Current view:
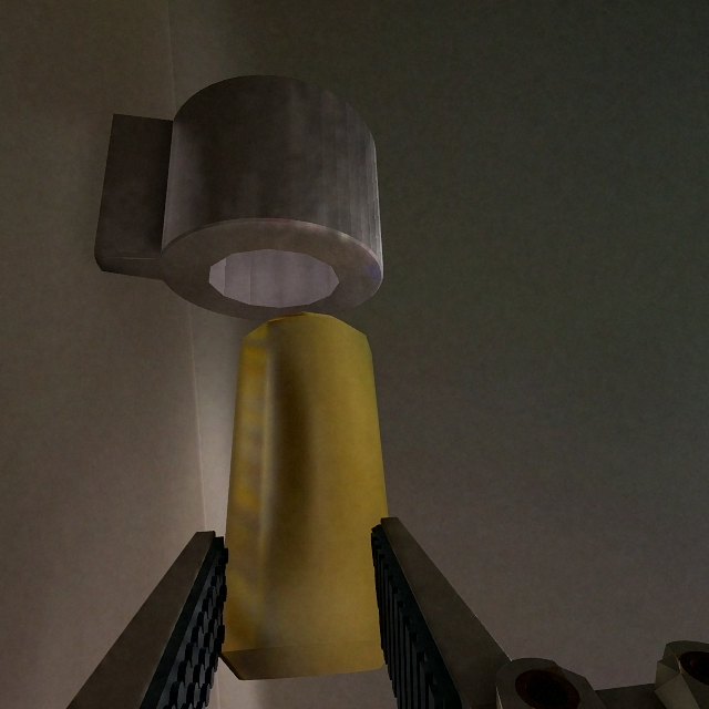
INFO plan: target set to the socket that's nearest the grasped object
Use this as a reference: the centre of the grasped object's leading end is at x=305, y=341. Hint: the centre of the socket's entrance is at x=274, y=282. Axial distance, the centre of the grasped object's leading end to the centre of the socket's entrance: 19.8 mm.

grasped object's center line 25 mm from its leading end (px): x=306, y=415
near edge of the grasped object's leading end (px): x=307, y=308
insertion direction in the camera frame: [-0.04, -0.95, 0.30]
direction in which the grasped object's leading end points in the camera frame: [-0.07, -0.84, 0.53]
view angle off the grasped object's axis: 56°
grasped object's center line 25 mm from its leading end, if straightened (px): x=306, y=422
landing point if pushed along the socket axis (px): x=305, y=283
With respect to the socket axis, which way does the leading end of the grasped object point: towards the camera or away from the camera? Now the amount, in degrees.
15° away
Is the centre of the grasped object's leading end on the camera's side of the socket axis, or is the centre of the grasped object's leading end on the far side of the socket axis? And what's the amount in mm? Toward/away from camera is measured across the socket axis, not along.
0.2 mm to the far side
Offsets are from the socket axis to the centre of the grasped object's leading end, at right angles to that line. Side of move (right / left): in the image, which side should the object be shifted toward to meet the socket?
Left
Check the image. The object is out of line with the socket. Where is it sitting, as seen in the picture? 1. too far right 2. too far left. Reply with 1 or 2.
1
